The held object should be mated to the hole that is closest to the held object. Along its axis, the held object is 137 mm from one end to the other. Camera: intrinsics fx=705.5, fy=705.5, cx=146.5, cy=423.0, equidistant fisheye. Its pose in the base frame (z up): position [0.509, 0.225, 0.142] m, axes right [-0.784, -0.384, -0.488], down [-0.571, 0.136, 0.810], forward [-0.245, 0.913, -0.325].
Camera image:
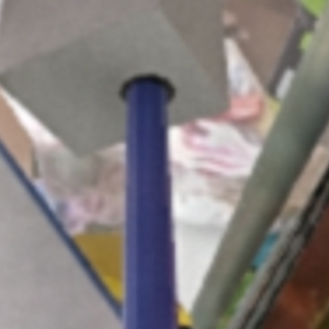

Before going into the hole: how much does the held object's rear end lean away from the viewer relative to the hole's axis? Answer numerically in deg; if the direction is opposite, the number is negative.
-6
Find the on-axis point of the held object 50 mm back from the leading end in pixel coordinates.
[150, 307]
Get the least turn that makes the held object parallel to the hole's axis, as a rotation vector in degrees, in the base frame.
[-5, -1, -3]
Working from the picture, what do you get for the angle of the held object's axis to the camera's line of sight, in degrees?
43°
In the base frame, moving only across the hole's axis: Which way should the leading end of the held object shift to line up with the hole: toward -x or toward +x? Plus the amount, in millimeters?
-x, 0.3 mm
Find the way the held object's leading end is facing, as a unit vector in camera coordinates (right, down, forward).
[-0.01, -0.94, 0.35]
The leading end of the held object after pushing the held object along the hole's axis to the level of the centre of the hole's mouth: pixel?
[146, 91]
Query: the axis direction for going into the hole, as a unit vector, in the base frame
[0.48, 0.10, -0.87]
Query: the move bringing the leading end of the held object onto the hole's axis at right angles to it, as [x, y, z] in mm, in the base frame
[-0.3, 0.2, -0.1]
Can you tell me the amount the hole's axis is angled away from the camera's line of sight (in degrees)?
48°
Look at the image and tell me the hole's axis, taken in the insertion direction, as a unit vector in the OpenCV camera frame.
[0.01, -0.97, 0.26]
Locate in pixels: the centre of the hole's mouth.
[147, 92]
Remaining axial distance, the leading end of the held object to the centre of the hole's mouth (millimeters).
0.8 mm
